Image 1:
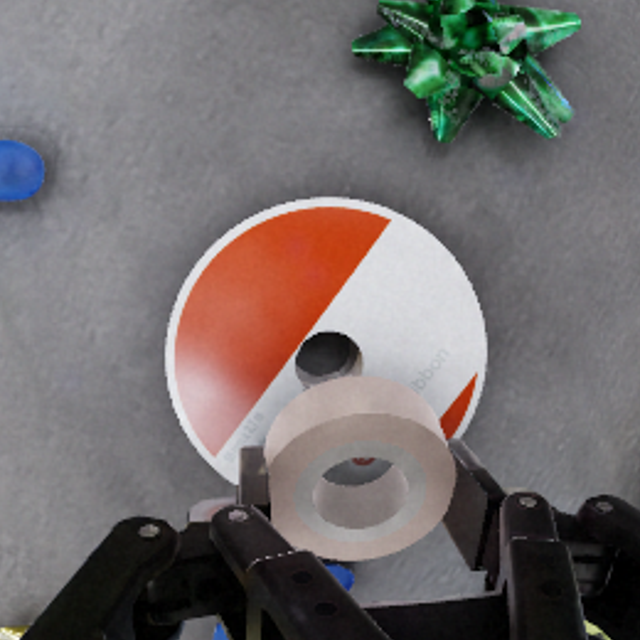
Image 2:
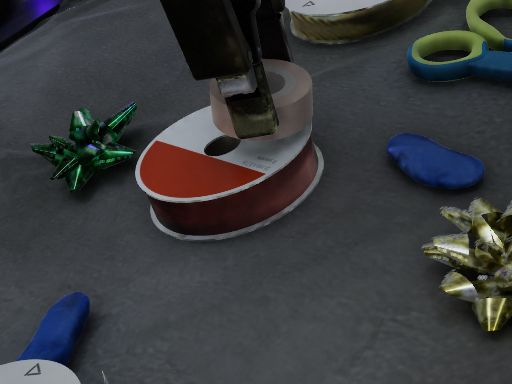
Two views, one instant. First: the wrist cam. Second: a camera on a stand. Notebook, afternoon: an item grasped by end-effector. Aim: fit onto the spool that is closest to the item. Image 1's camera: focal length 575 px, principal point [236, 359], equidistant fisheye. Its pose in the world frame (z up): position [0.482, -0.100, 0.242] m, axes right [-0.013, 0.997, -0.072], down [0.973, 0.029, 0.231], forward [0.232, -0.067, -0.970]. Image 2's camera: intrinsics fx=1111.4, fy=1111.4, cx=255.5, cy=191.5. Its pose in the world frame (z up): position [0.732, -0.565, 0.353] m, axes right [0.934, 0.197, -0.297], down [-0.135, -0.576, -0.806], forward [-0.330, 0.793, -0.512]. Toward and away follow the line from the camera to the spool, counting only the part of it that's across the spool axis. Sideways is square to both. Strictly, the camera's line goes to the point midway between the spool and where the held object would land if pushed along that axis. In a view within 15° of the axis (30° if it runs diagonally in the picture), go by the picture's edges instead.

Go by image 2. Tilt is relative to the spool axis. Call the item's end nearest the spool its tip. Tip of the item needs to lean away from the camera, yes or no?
No
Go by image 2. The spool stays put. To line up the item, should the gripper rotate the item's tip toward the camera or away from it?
Rotate the tip 5.4° toward the camera.
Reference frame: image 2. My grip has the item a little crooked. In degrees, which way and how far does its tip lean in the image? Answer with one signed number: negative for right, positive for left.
13.4°
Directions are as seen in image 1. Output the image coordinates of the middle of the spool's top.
[329, 365]
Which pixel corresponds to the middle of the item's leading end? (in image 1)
[354, 452]
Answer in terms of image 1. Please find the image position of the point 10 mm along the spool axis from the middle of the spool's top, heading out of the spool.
[332, 373]
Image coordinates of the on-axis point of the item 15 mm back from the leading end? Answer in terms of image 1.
[359, 485]
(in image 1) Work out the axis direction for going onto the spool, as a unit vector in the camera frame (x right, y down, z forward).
[0.07, -0.23, 0.97]
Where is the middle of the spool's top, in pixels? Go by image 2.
[222, 144]
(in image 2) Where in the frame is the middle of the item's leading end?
[262, 114]
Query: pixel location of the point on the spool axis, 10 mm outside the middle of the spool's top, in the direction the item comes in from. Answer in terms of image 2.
[216, 129]
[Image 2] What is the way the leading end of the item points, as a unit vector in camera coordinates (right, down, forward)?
[0.06, 0.82, 0.58]
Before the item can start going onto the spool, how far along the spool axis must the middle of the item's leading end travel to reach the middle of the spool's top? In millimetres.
9.4 mm
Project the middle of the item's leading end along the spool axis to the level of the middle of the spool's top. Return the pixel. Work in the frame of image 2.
[267, 129]
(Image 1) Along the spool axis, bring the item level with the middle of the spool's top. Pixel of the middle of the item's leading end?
[350, 441]
